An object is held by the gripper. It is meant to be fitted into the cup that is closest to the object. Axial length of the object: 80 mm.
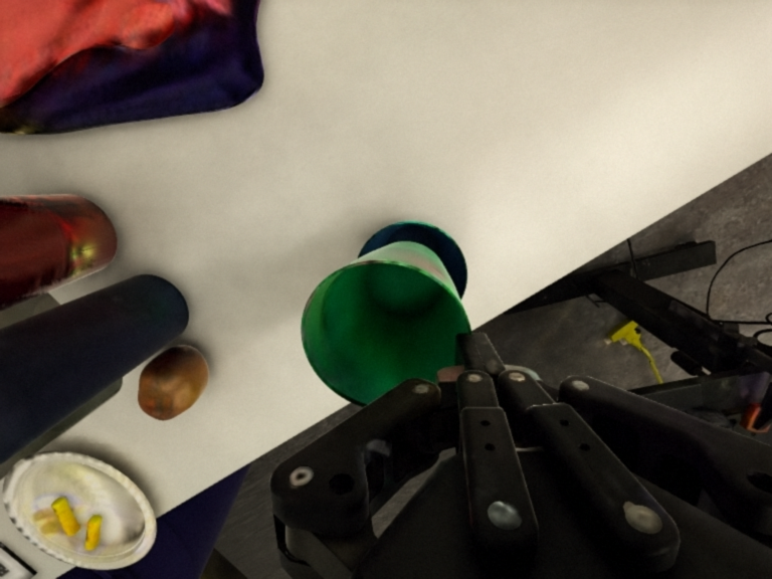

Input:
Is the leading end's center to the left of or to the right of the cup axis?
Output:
Left

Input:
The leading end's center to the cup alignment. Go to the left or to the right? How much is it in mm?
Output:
Right, 2.8 mm

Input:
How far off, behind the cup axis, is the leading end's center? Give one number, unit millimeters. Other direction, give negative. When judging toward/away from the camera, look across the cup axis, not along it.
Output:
-4.8

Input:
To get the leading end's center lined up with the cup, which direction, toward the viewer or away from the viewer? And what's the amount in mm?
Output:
Away, 4.8 mm

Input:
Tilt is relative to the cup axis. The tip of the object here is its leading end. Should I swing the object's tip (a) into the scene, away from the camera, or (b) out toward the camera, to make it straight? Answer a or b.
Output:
a

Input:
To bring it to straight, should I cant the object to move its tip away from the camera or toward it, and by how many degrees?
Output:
Tip away from the camera, 4°
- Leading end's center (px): [406, 280]
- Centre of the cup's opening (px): [410, 278]
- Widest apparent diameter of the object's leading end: 81 px
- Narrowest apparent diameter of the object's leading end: 75 px
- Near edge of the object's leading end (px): [407, 240]
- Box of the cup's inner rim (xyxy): [356, 223, 465, 328]
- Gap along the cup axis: 20.9 mm
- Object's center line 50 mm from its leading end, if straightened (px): [404, 308]
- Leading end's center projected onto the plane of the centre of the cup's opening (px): [406, 271]
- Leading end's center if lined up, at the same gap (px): [410, 287]
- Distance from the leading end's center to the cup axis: 5.6 mm
